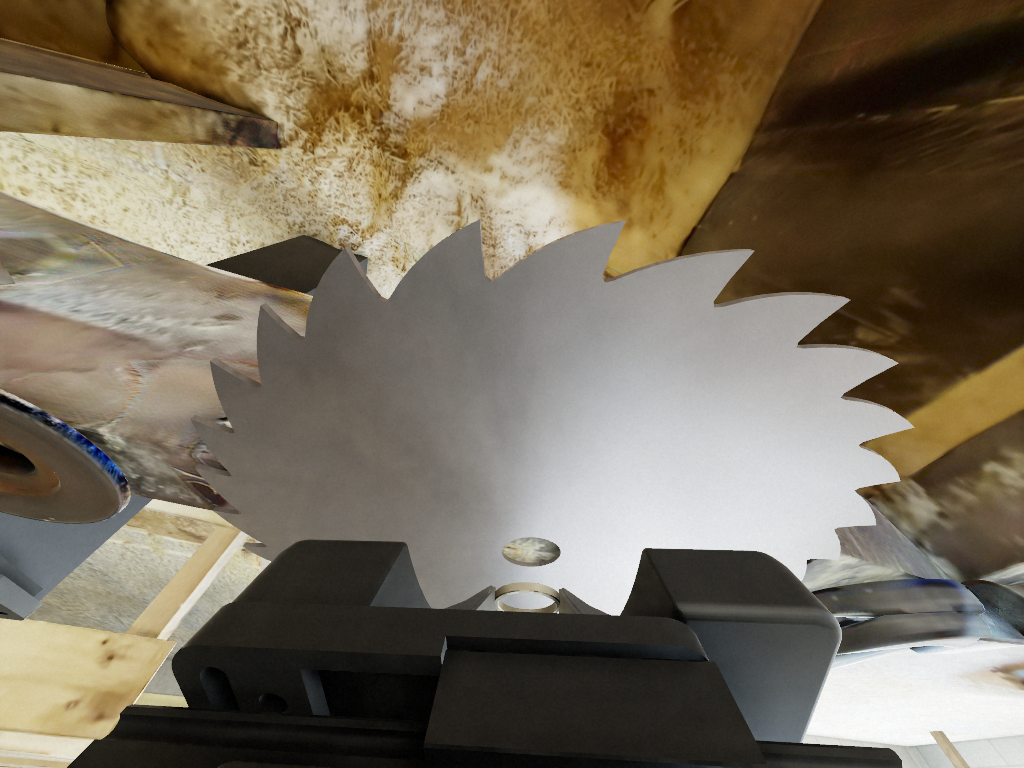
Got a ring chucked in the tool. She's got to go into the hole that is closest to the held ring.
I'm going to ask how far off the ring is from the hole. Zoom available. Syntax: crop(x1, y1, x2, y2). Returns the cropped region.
crop(460, 500, 610, 650)
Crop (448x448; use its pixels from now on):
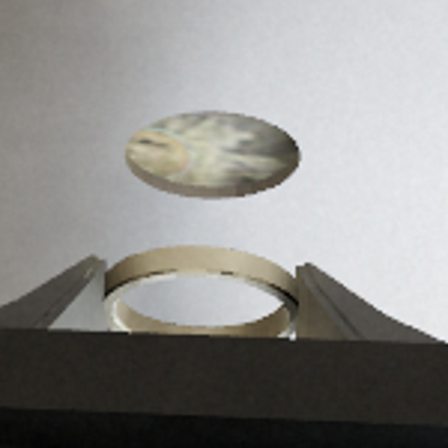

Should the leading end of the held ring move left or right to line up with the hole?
Right

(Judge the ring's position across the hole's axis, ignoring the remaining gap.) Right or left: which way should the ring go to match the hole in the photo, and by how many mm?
Right, 2.3 mm

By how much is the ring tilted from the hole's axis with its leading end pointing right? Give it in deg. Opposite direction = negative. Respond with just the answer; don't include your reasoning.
1

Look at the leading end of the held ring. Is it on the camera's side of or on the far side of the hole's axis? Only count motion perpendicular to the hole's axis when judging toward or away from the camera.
Camera's side

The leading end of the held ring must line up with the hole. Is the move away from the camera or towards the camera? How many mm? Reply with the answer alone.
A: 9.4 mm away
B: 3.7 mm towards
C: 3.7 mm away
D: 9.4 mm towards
C
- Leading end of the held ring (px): (200, 291)
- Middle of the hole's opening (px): (212, 157)
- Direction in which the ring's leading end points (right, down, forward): [0.04, -0.56, 0.83]
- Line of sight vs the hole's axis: 64 degrees
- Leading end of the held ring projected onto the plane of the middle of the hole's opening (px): (198, 146)
